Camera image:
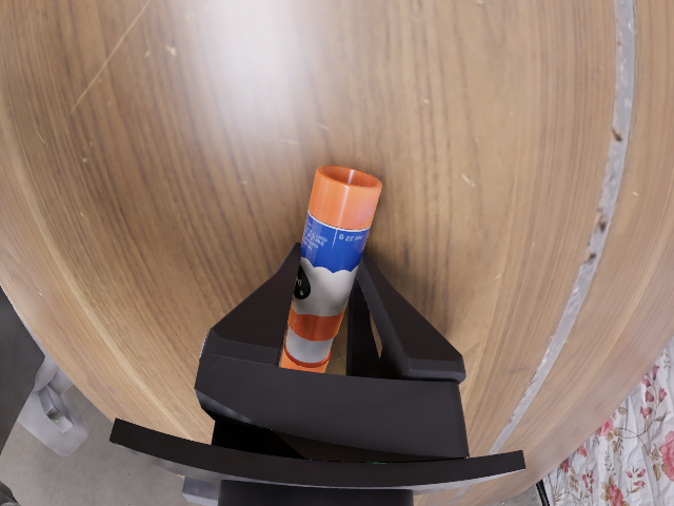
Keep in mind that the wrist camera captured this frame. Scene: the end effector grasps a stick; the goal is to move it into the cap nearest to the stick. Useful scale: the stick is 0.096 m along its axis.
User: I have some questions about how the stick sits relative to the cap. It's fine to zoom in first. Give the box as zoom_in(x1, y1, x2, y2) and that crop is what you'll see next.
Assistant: zoom_in(190, 190, 400, 400)
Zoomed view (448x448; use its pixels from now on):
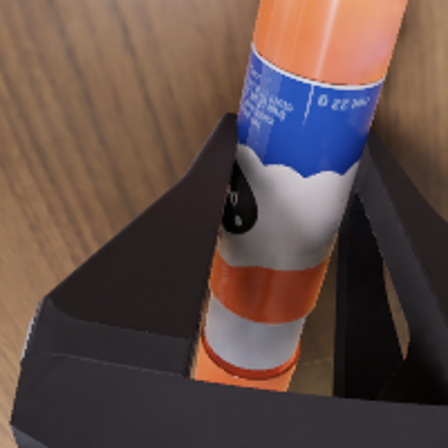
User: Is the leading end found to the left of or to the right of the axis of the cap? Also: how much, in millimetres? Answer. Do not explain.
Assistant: 0.4 mm left
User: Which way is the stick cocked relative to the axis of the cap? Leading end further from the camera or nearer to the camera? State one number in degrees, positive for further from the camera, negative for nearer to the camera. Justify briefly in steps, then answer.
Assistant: If it were straight, the stick would be seen about 41° from end-on
It's seen about 44° from end-on
Its back end leans 44 - 41 = 3° further from the camera, so its leading end points nearer to the camera
Final answer: -3
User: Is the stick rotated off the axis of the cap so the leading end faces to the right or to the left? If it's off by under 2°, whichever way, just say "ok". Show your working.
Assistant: Leading end at (251, 334)
50 mm back along its center line: (290, 175)
If it were straight, that would be at (291, 182)
The difference has a component of 2.7 px to the left
At about 4.69 px/mm, that's 2.7 / 4.69 = 0.6 mm
Its back end leans asin(0.6 / 50) = 1° that way, so its leading end points to the right
Final answer: ok
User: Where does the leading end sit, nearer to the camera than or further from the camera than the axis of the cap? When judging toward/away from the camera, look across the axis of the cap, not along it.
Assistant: Nearer
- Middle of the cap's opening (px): (251, 340)
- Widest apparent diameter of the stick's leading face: 94 px
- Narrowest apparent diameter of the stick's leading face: 67 px
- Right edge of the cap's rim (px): (296, 351)
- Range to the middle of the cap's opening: 18.6 cm
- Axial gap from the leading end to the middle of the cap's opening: 7.2 mm
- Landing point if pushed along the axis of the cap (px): (246, 351)
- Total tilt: 3°
